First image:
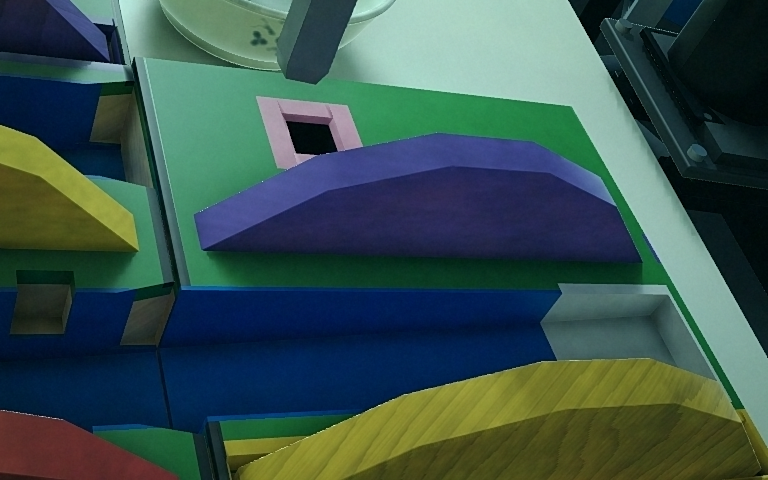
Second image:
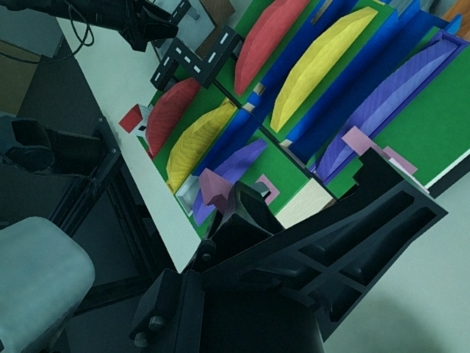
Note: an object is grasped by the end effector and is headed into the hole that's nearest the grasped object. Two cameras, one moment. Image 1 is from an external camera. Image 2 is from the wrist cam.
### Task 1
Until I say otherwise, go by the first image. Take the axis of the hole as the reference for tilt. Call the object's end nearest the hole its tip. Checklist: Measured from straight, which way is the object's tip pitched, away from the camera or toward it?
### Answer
The tip is pitched 12° toward the camera.

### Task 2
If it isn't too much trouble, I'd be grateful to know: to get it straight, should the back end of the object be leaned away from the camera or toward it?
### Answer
Toward

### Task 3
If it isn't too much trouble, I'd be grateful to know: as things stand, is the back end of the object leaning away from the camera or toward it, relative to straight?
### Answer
Away

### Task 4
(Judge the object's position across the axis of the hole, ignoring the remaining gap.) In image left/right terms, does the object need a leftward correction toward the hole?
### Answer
No

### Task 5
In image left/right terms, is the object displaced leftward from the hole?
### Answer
Yes
